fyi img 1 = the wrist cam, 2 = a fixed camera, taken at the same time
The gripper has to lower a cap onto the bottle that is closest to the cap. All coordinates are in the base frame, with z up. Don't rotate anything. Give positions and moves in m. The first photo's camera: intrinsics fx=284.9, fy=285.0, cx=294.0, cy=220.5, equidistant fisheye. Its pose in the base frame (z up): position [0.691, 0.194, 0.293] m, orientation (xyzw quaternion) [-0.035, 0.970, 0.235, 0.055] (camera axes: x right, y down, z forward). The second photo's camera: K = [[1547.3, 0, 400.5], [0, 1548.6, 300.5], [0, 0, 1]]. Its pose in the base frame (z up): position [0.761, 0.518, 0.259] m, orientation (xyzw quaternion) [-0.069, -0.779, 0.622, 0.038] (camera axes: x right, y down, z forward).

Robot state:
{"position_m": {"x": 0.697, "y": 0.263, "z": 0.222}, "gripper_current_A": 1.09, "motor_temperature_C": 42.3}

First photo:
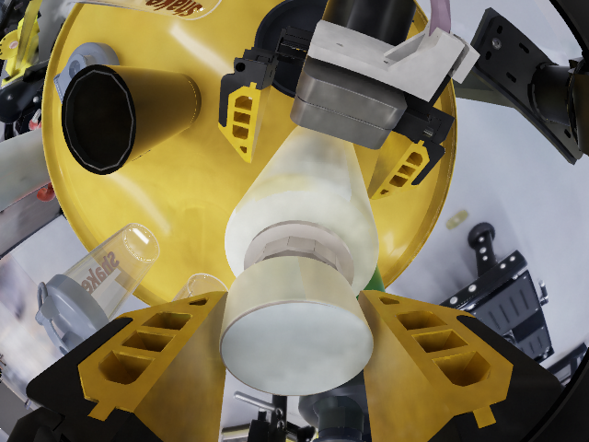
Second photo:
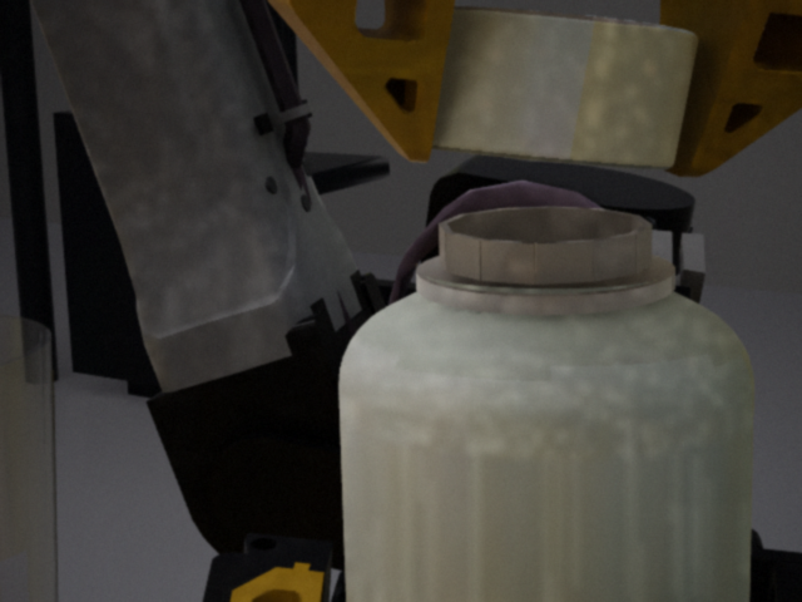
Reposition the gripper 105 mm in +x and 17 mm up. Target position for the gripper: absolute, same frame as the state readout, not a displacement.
{"x": 0.802, "y": 0.263, "z": 0.239}
